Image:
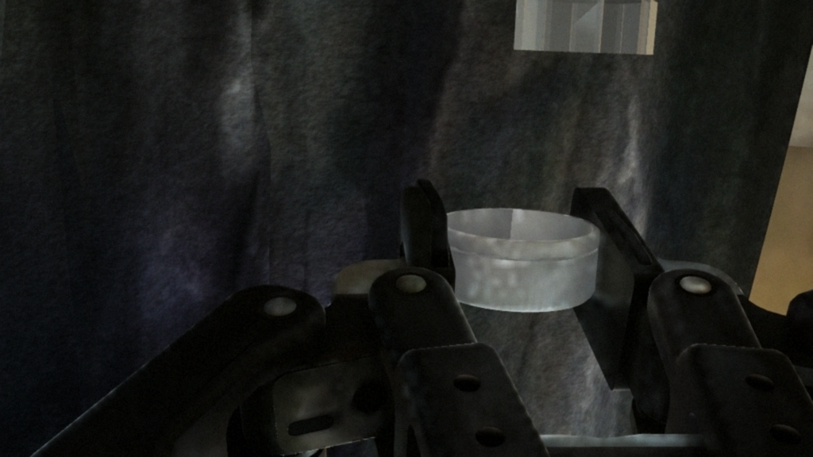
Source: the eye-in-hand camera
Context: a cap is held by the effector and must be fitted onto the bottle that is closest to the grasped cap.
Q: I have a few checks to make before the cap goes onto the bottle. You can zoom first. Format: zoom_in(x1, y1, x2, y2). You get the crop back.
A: zoom_in(380, 0, 750, 370)
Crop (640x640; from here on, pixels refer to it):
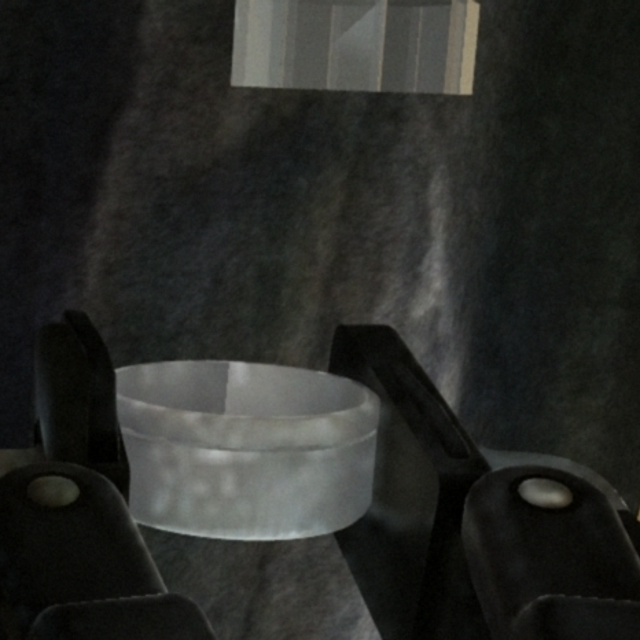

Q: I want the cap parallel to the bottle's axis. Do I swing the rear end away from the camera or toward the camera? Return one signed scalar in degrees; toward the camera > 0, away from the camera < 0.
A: 0.6

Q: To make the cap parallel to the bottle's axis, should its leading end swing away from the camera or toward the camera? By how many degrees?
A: 0.6° away

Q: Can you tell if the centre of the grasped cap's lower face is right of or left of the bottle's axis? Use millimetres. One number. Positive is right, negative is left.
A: -9.4

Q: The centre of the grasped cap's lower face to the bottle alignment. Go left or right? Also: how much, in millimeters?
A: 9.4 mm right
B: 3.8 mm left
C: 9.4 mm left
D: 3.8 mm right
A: A

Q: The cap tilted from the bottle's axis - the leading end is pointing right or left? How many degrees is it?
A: 0.1° left
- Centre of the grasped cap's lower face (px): (236, 386)
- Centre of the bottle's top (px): (352, 90)
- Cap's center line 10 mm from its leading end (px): (230, 482)
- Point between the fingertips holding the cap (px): (206, 403)
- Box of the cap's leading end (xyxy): [95, 359, 380, 419]
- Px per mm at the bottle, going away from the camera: 0.3
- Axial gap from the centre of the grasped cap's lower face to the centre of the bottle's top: 29.8 mm
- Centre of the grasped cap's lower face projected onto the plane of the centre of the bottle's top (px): (254, 87)
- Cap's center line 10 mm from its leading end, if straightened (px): (230, 482)
